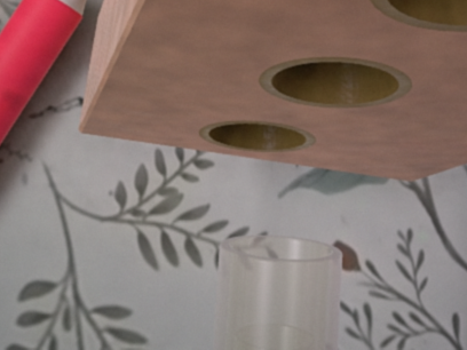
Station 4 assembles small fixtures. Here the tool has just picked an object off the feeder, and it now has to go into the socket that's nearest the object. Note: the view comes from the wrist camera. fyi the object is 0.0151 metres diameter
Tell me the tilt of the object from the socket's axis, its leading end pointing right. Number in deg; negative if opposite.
1
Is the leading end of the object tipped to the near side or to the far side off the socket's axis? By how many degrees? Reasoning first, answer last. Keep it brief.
If it were straight, the object would be seen about 83° from end-on
It's seen about 101° from end-on
Its rear end leans 101 - 83 = 18° to the far side, so its leading end points to the near side
=> near side, 18°
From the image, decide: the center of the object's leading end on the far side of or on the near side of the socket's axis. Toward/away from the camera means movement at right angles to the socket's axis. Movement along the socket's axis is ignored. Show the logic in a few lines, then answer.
Leading end at [280, 247], socket at [334, 84]
Gap along the axis ≈ 23.6 mm
Pushed straight in, it lands at [289, 68]
Its miss has a component of 14.5 px to the near side
Scale that way ≈ 2.43 px/mm
Offset = 14.5 / 2.43 = 6.0 mm
=> near side
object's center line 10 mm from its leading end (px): [276, 331]
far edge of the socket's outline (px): [332, 104]
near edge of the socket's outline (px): [337, 62]
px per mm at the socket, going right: 7.0
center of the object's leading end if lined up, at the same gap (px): [331, 255]
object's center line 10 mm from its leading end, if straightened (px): [276, 335]
